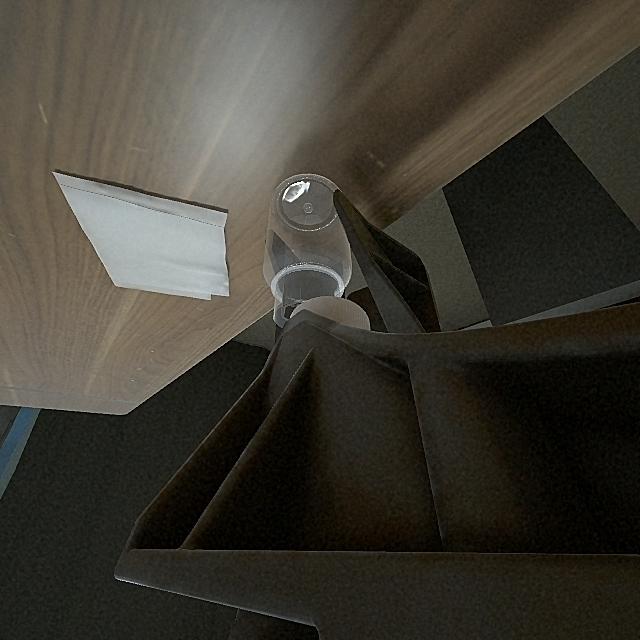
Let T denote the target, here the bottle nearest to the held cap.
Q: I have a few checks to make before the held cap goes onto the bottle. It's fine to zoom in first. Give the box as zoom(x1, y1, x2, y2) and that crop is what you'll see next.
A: zoom(260, 230, 430, 400)
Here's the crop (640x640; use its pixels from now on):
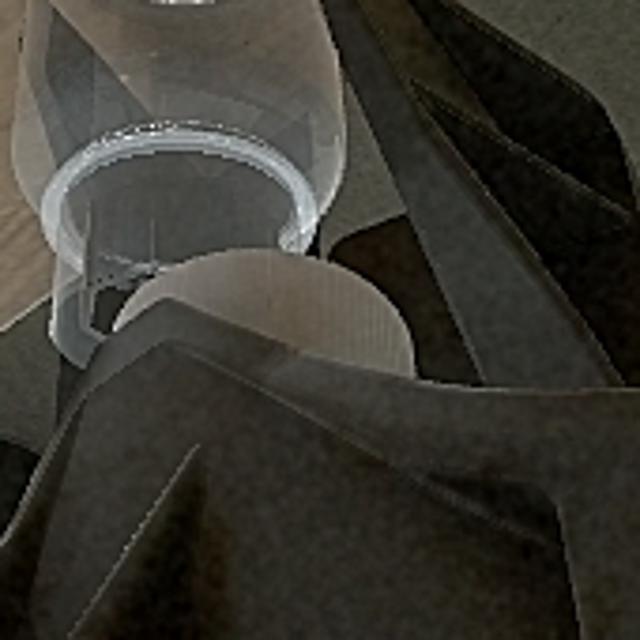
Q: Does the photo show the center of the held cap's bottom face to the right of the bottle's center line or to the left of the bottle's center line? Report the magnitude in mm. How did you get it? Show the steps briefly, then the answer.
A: Leading end at (260, 364), bottle at (178, 317)
Gap along the axis ≈ 7.1 mm
Pushed straight on, it lands at (258, 314)
Its miss has a component of 79.5 px right
Scale that way ≈ 7.94 px/mm
Offset = 79.5 / 7.94 = 10.0 mm
Answer: 10.0 mm right
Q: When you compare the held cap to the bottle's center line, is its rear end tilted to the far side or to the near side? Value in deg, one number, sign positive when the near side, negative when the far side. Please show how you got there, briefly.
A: If it were straight, the held cap would be seen about 63° from end-on
It's seen about 46° from end-on
Its rear end leans 63 - 46 = 17° to the near side, so its leading end points to the far side
Answer: +17
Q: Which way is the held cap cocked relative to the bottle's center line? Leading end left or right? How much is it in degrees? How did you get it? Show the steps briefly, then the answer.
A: Leading end at (260, 364)
10 mm back along its center line: (257, 427)
If it were straight, that would be at (262, 440)
The difference has a component of 6.3 px left
At about 8.59 px/mm, that's 6.3 / 8.59 = 0.7 mm
Its rear end leans asin(0.7 / 10) = 4° that way, so its leading end points right
Answer: 4 degrees right
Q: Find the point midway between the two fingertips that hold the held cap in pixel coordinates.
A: (257, 406)
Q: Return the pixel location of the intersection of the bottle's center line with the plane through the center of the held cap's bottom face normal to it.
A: (178, 367)
